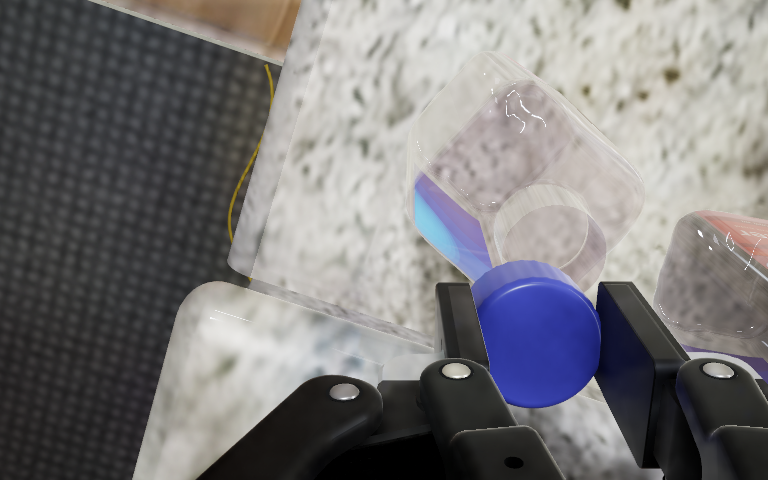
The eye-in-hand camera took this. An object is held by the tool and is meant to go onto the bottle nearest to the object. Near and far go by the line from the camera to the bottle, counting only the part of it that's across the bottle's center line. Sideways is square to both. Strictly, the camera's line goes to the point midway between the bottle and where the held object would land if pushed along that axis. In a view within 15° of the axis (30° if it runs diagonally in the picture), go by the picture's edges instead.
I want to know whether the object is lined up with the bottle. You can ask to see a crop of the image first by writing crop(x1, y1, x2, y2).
crop(410, 150, 740, 480)
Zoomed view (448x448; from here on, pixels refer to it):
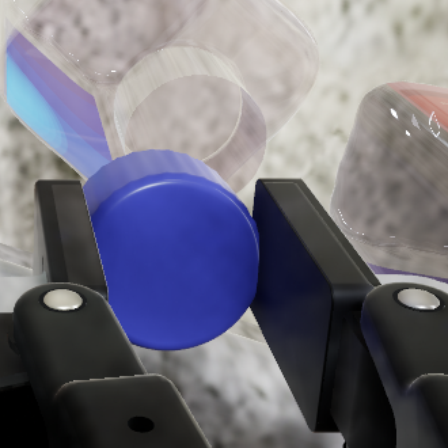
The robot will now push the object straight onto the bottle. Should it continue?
Not yet. Swing the object's rear end 4 deg left and 6 deg to the far side, pivoting on its leading end. Move the object 13.0 mm right and 8.5 mm to the near side. Then guide it straight on.
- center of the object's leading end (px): [153, 235]
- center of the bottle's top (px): [195, 142]
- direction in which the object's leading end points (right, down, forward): [0.01, -0.19, 0.98]
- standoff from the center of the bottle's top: 11.9 mm
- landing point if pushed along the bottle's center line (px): [145, 209]
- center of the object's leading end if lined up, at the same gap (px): [207, 165]
